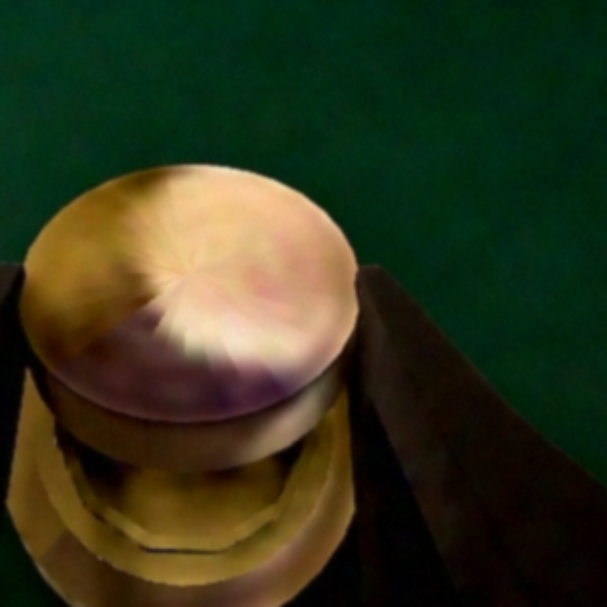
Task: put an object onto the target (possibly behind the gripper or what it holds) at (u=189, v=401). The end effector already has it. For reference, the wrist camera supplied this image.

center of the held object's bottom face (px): (190, 323)
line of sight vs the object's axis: 41°

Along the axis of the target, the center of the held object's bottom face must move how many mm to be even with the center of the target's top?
Unclear when looking along the axis: probably 6 to 20 mm. A side view would help.
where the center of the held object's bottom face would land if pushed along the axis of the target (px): (183, 347)
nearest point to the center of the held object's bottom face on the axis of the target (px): (196, 380)
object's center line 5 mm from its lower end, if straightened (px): (194, 309)

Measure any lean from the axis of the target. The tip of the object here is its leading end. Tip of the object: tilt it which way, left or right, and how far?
12° to the left

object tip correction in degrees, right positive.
-12

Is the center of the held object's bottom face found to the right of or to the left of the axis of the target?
left

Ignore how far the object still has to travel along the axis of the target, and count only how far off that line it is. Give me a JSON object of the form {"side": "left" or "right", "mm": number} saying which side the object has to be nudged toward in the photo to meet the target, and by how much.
{"side": "right", "mm": 2.7}

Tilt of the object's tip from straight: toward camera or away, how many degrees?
Toward, 21°

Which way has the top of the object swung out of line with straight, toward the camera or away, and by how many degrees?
Away from the camera, 21°

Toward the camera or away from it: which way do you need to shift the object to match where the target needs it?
Toward

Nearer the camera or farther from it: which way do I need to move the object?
Nearer the camera.
